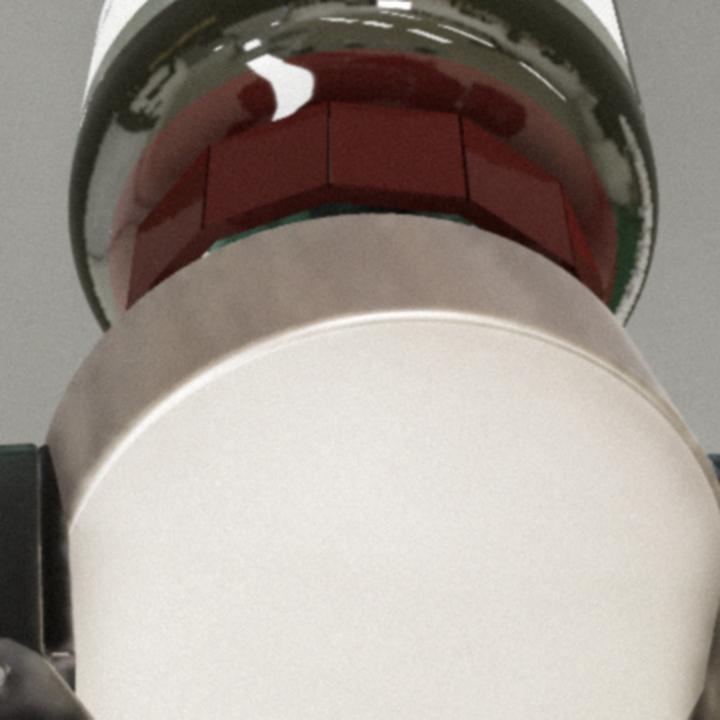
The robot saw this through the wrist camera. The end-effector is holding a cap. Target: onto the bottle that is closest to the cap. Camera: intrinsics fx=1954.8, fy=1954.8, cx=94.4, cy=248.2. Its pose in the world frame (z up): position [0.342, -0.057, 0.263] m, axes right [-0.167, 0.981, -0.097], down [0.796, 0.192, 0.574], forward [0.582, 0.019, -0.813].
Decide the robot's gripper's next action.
Swing the cap's rear end 9° left and 9° away from the camera, pivoting on its leading end. Move the cap 1.1 mm right and 6.1 mm away from the camera. Then slide it straight on.

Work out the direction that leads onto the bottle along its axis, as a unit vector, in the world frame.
[0.00, 0.00, -1.00]

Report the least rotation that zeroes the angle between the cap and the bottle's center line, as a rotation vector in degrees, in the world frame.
[6, 11, 0]

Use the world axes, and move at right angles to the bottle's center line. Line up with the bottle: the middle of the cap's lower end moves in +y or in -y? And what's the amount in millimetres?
2.6 mm +y
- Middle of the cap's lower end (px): (351, 500)
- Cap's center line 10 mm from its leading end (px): (371, 567)
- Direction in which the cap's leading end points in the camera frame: [-0.04, -0.42, 0.90]
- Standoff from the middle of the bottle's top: 22.4 mm
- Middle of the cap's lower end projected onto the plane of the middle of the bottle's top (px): (349, 341)
